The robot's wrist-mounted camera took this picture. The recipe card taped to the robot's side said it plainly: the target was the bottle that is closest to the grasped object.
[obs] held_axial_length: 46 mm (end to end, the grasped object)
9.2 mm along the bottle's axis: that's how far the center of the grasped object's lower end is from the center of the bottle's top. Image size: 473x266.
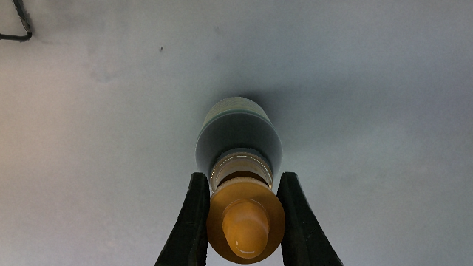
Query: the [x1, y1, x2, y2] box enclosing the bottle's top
[214, 170, 271, 224]

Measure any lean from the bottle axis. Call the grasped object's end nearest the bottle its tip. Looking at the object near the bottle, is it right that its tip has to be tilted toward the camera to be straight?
Yes

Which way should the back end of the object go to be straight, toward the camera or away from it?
Away from the camera, by 16°.

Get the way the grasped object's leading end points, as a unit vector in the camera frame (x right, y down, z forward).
[-0.01, 0.06, 1.00]

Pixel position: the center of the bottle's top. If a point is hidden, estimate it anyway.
[243, 197]

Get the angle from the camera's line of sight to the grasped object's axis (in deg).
10

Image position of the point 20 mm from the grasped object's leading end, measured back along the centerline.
[245, 223]

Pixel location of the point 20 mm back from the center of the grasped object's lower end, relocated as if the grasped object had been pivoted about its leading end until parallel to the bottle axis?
[245, 239]

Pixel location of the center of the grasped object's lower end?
[243, 214]

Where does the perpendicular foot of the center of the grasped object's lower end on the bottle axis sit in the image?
[243, 206]

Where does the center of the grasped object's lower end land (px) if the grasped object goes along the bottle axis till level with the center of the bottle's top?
[242, 204]

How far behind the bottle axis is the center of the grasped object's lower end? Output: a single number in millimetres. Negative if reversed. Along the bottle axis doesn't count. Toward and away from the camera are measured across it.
+3.2

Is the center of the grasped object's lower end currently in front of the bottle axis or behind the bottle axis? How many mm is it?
3.2 mm behind

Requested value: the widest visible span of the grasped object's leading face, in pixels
75

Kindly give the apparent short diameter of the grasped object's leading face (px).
73
